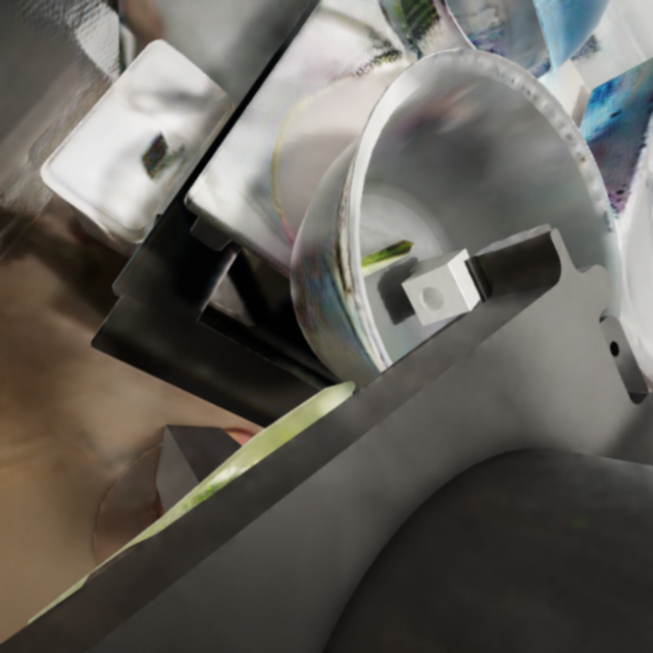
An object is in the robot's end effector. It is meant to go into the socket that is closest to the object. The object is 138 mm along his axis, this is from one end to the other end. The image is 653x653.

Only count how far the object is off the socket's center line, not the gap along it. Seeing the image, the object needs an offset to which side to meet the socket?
The left
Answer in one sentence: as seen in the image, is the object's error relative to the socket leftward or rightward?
Its error is rightward.
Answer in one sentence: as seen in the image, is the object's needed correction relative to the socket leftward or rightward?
Its needed correction is leftward.
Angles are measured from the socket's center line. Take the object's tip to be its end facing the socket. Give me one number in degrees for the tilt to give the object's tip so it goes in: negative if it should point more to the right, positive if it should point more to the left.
+4°
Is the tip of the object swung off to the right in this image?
Yes.
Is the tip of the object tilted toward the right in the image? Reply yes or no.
yes
